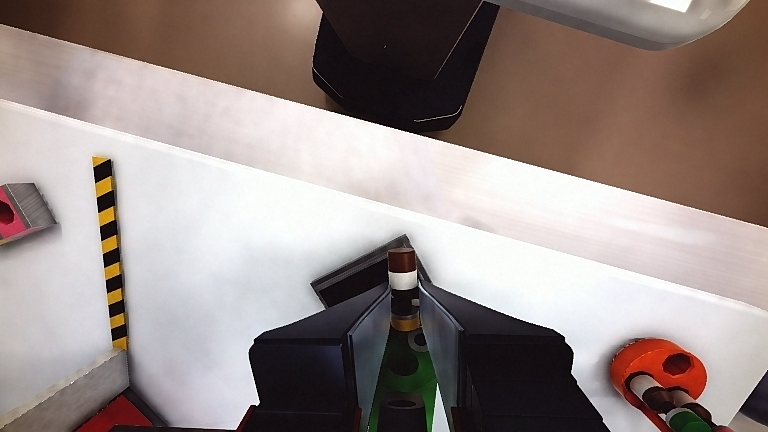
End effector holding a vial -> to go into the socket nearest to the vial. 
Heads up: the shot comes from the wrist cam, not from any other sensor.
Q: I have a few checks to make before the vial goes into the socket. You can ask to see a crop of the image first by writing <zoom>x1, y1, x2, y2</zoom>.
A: <zoom>330, 220, 510, 400</zoom>
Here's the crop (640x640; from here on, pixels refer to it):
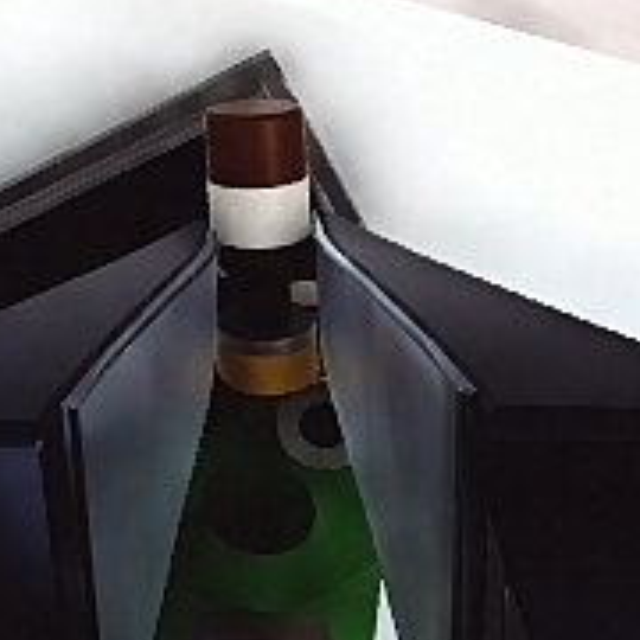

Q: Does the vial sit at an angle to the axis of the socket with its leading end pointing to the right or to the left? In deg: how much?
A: right, 8°

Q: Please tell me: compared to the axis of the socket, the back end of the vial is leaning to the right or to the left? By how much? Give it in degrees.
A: left, 8°

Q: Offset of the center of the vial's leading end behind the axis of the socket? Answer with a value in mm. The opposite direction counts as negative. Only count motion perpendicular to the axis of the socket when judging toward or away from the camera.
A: 4

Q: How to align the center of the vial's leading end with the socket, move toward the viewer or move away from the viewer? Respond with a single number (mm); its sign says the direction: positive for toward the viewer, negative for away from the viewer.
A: 4

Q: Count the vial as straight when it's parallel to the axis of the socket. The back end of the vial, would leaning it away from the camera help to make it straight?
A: No

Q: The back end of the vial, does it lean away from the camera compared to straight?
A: Yes

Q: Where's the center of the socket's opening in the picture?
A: (257, 504)

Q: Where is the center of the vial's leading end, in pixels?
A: (268, 370)

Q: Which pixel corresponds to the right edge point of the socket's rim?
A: (316, 513)

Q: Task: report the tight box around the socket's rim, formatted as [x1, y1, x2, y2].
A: [199, 460, 316, 554]

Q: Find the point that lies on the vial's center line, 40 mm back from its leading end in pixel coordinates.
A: (254, 122)

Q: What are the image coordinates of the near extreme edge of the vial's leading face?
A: (264, 396)

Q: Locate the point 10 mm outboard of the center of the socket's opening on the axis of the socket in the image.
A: (262, 449)

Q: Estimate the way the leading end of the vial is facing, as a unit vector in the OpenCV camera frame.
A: [0.06, 1.00, 0.02]

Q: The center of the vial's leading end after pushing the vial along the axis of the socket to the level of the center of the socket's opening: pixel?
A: (258, 484)

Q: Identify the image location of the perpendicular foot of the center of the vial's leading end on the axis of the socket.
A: (267, 387)

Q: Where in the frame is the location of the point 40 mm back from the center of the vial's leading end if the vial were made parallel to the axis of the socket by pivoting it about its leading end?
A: (287, 134)
